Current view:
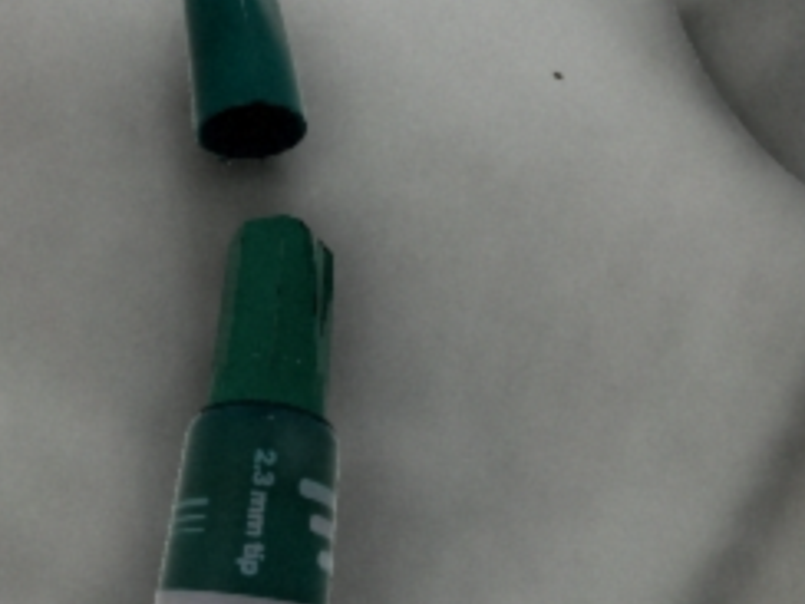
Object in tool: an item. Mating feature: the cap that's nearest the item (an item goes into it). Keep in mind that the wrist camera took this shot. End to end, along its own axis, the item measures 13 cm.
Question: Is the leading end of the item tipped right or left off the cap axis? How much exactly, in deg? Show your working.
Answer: Leading end at (281, 247)
30 mm back along its center line: (263, 439)
If it were straight, that would be at (302, 451)
The difference has a component of 37.2 px left
At about 7.49 px/mm, that's 37.2 / 7.49 = 5.0 mm
Its back end leans asin(5.0 / 30) = 10° that way, so its leading end points right
Answer: 10° right

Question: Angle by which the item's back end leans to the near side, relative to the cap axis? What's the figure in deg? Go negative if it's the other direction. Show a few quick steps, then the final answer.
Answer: If it were straight, the item would be seen about 69° from end-on
It's seen about 54° from end-on
Its back end leans 69 - 54 = 15° to the near side, so its leading end points to the far side
Answer: 15
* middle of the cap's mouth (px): (250, 132)
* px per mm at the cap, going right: 6.3
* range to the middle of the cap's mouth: 10.8 cm
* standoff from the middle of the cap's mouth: 20.1 mm
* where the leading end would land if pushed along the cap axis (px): (266, 132)
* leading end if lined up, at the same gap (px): (265, 248)
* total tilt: 18°
